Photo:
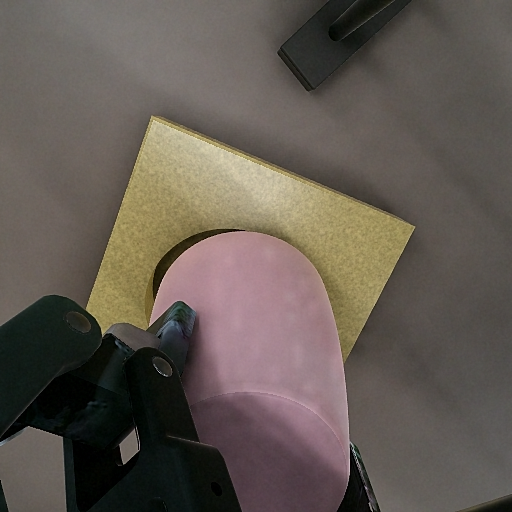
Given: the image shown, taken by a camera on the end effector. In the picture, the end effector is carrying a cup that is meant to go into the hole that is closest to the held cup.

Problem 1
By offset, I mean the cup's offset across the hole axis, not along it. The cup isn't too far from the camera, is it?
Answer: No, it isn't.
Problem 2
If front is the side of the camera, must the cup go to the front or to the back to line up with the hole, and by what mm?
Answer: To the back, 4 mm.
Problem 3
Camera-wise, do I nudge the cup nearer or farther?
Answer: farther
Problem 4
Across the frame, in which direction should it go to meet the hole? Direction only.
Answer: left
